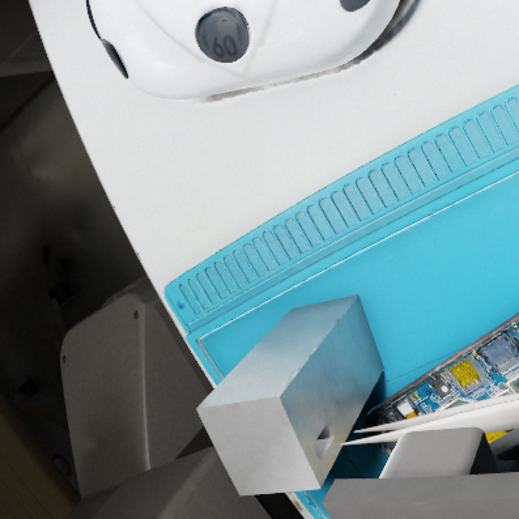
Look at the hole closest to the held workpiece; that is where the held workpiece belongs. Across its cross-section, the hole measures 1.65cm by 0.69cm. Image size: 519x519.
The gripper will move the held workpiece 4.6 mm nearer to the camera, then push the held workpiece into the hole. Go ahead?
Not yet. That move goes the wrong way. Twist the held workpiece 15° anticlockwise, as seen from its rear end. Move the held workpiece 4.6 mm further from the camera. Then push it straight in.
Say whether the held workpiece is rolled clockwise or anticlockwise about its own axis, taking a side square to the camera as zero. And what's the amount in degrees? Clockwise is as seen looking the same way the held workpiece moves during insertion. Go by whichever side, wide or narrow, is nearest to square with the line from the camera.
15° anticlockwise
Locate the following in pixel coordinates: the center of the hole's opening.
(324, 441)
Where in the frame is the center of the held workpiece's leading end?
(347, 438)
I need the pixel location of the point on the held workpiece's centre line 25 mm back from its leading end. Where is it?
(416, 427)
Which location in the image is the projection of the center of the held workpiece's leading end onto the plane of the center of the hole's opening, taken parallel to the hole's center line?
(318, 441)
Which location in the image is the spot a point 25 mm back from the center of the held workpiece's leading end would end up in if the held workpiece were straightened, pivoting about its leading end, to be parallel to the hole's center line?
(415, 428)
